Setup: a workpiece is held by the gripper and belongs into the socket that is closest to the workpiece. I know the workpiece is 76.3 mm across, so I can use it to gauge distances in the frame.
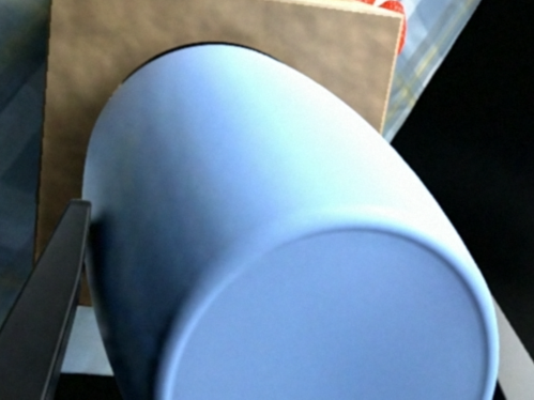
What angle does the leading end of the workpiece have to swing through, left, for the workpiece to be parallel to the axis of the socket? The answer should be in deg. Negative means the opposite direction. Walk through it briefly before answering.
Leading end at (213, 168)
50 mm back along its center line: (248, 229)
If it were straight, that would be at (209, 243)
The difference has a component of 37.9 px right
At about 4.41 px/mm, that's 37.9 / 4.41 = 8.6 mm
Its tail end leans asin(8.6 / 50) = 10° that way, so its leading end points left
Answer: -10

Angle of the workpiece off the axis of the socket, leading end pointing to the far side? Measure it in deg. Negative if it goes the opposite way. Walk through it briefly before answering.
Leading end at (213, 168)
50 mm back along its center line: (248, 229)
If it were straight, that would be at (209, 243)
The difference has a component of 14.0 px to the near side
At about 4.07 px/mm, that's 14.0 / 4.07 = 3.4 mm
Its tail end leans asin(3.4 / 50) = 4° that way, so its leading end points to the far side
Answer: 4

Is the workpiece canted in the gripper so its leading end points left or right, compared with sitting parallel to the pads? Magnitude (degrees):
left, 1°

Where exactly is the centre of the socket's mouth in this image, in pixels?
(213, 158)

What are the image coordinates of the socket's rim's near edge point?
(219, 41)

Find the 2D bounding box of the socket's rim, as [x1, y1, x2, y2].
[94, 41, 329, 265]

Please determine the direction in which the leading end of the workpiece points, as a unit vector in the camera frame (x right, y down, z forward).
[-0.22, -0.15, 0.96]

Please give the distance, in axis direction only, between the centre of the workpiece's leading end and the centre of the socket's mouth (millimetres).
10.4 mm

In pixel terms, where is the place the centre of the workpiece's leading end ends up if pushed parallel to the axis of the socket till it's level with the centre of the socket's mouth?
(214, 157)

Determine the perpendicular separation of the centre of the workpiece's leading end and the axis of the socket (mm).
0.5 mm
